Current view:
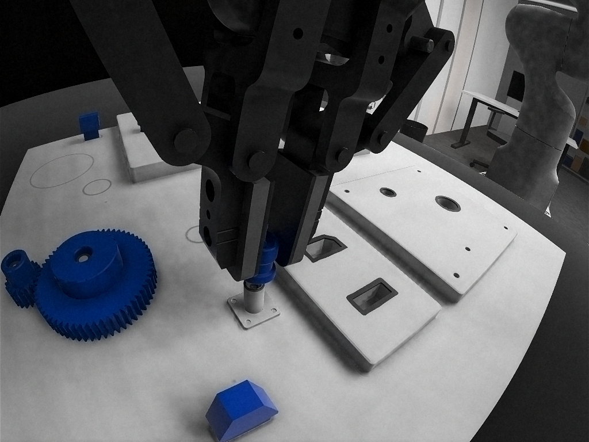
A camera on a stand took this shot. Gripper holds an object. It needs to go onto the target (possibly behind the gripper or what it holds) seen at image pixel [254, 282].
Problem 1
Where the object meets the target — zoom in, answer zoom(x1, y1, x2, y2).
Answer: zoom(190, 230, 290, 330)
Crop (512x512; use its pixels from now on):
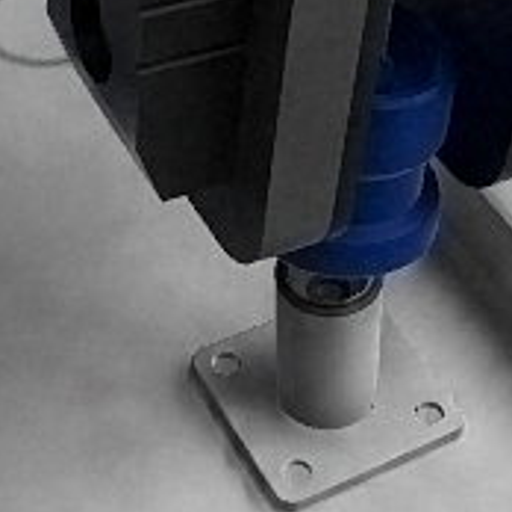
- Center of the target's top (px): x=329, y=269
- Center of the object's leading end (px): x=338, y=215
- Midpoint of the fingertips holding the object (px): x=350, y=55
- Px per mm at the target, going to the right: 13.1
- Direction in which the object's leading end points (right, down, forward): [-0.18, 0.86, 0.49]
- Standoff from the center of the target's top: 6.1 mm
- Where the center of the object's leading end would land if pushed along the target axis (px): x=336, y=270
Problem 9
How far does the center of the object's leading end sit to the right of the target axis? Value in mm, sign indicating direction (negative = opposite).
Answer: +0.6
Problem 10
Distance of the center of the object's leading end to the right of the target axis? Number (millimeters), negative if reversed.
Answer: +0.6
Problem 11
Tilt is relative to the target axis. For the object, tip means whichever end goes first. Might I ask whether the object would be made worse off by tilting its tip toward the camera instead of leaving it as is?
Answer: Yes
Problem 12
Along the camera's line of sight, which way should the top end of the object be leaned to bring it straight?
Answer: Toward the camera
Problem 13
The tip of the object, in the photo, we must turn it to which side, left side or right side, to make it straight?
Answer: right
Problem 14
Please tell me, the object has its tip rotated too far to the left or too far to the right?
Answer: Too far to the left.
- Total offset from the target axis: 0.6 mm
